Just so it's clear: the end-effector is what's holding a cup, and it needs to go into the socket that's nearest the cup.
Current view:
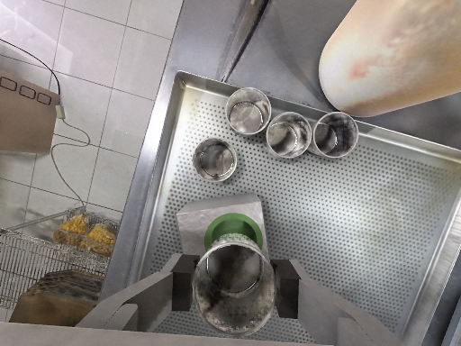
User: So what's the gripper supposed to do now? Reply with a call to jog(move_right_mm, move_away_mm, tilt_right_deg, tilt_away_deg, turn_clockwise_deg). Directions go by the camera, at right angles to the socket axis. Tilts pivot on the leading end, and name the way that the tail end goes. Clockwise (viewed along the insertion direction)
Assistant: jog(0.3, 2.4, 1, 12, 0)
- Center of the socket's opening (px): (233, 241)
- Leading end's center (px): (234, 262)
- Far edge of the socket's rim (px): (234, 263)
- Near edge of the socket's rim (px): (232, 218)
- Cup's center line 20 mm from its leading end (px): (234, 282)
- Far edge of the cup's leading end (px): (235, 295)
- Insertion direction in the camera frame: [0.00, -0.07, 1.00]
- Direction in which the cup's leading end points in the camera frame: [0.02, 0.14, 0.99]
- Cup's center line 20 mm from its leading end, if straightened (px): (235, 290)
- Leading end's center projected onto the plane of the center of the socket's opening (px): (233, 238)
